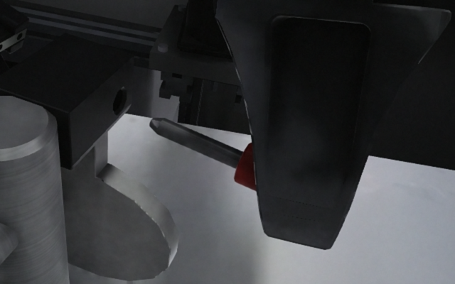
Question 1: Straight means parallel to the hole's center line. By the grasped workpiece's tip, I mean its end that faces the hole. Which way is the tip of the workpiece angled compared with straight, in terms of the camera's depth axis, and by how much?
Away from the camera, 3°
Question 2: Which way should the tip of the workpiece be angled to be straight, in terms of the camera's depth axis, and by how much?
Toward the camera, 3°
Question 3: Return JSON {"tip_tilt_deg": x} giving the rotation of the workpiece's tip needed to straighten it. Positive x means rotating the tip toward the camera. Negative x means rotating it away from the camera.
{"tip_tilt_deg": 3}
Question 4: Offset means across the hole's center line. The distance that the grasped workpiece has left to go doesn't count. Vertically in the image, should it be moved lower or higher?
Higher
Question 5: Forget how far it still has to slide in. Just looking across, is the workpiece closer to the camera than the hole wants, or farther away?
farther away
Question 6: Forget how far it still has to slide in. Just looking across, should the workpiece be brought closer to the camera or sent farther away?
closer
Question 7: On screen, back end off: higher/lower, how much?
Lower, 4°
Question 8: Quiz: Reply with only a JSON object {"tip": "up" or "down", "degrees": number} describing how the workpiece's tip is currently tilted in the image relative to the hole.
{"tip": "up", "degrees": 4}
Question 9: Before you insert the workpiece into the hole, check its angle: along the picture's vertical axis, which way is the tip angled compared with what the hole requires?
Up
